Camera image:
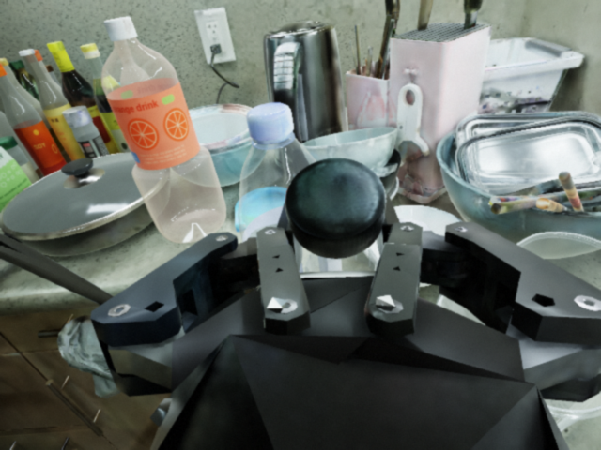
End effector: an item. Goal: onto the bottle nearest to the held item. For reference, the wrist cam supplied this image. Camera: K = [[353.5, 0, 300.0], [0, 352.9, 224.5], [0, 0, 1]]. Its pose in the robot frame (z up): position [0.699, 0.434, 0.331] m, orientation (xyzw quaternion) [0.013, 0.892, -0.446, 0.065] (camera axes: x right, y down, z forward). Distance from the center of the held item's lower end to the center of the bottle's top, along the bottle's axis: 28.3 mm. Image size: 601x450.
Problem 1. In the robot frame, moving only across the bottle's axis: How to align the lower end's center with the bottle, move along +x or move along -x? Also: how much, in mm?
0.7 mm -x

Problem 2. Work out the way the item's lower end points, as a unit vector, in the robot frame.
[0.00, -0.37, -0.93]

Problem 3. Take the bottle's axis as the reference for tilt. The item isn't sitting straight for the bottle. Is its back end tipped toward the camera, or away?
Toward

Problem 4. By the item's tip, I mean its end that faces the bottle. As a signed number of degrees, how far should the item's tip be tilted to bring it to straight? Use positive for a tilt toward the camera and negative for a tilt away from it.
+22°

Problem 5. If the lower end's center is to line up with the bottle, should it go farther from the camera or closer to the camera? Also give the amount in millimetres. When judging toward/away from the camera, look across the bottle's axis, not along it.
0.2 mm closer

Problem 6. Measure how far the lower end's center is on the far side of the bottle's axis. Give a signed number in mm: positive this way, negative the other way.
0.2

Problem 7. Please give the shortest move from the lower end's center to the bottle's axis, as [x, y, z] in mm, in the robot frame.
[-0.7, 0.2, 0.0]
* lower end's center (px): (336, 216)
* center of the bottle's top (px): (341, 263)
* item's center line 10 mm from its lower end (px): (335, 203)
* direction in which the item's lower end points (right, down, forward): [0.13, 0.52, 0.85]
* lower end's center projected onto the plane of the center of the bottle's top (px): (340, 263)
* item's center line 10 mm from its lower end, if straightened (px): (334, 196)
